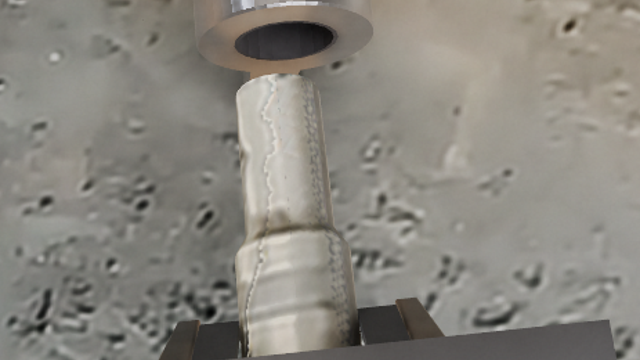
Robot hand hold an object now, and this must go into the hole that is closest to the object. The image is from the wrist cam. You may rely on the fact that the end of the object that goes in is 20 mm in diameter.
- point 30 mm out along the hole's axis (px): (299, 175)
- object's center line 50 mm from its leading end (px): (299, 323)
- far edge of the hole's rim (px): (287, 58)
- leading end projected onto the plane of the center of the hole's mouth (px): (272, 42)
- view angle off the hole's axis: 68.4 degrees
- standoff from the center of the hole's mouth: 11.3 mm
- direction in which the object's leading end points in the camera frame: [-0.10, -0.91, 0.39]
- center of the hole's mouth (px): (286, 41)
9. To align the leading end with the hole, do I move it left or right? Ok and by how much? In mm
right, 3.1 mm
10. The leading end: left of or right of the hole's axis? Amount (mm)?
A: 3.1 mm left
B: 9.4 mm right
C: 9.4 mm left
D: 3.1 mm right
A
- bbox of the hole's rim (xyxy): [238, 22, 333, 59]
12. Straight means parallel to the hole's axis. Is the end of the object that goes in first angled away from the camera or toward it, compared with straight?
away
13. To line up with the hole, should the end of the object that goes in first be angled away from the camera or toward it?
toward
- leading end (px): (277, 92)
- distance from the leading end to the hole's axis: 3.1 mm
